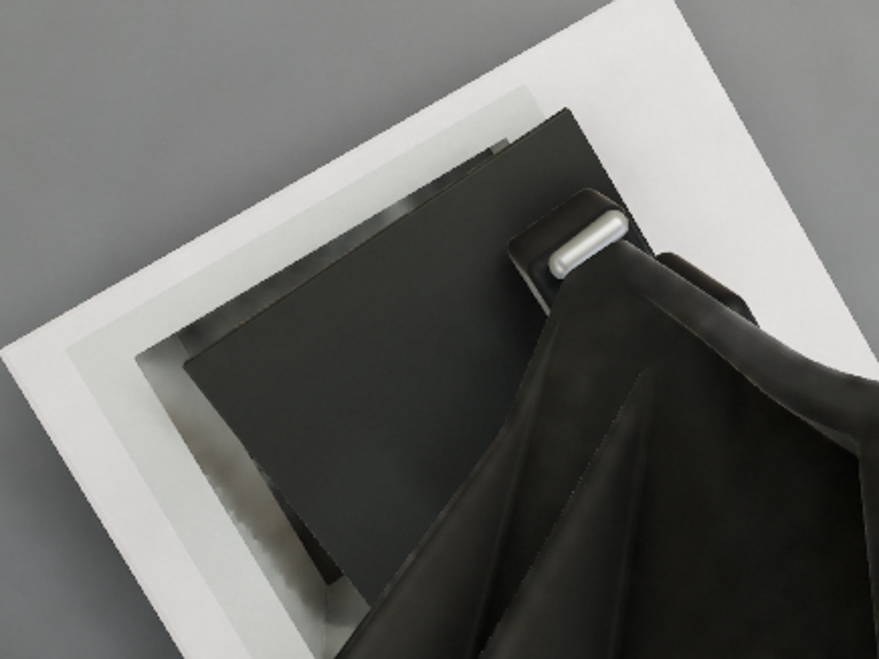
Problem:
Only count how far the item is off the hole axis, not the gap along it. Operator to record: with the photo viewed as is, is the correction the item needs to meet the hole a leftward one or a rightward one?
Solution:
Leftward
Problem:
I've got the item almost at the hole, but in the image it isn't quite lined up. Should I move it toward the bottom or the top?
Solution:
bottom
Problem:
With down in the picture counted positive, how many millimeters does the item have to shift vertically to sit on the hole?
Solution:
6.3 mm
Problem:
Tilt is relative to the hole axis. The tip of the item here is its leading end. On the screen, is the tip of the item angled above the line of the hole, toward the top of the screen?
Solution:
Yes
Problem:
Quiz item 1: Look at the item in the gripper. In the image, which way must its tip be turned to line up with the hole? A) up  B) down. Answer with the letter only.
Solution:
B
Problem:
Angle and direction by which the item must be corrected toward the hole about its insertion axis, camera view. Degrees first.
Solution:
3° clockwise
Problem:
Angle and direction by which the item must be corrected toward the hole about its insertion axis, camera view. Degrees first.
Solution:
3° clockwise
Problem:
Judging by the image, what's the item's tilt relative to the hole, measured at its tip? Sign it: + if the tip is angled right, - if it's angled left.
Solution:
-7°
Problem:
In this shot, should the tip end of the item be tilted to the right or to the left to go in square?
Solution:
It should be tilted to the right.
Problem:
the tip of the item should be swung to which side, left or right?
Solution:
right
